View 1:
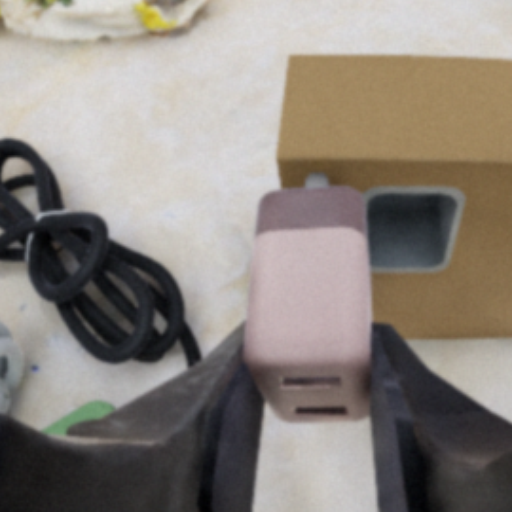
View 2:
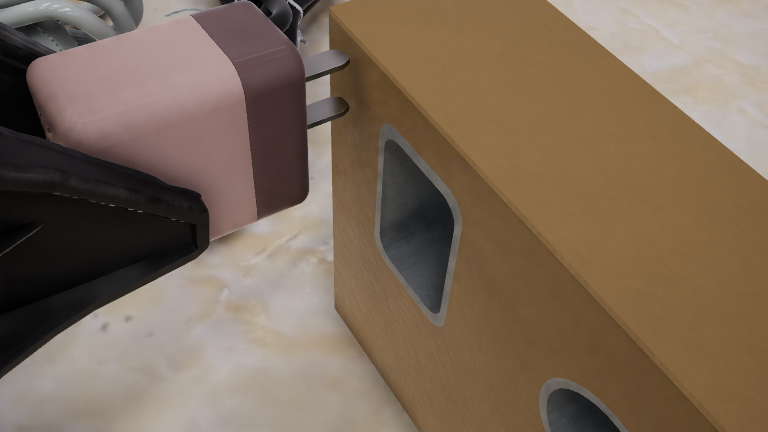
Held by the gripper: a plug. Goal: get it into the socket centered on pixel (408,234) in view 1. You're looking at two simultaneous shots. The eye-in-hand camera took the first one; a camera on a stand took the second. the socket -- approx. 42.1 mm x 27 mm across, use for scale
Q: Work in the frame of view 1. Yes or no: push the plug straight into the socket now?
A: No. Tilt the plug's tail end 3° away from the camera, pivoting on its leading end. Roll it 4° clockwise, as seen from its tail end. Move the plug 26.6 mm right and 26.0 mm away from the camera. Then push it straight in.
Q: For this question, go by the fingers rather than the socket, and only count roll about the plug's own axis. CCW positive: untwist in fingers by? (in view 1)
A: -5°
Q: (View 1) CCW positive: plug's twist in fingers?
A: +5°
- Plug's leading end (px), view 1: (319, 189)
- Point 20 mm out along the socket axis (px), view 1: (411, 289)
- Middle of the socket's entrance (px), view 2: (412, 230)
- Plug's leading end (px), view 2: (345, 80)
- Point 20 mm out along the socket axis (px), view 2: (337, 266)
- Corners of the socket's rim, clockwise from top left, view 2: (385, 128), (457, 211), (437, 322), (378, 245)
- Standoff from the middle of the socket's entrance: 1.9 mm
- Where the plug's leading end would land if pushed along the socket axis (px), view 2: (353, 77)
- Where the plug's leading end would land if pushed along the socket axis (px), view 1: (320, 183)
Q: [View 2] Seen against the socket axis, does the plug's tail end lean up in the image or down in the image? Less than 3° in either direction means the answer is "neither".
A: neither
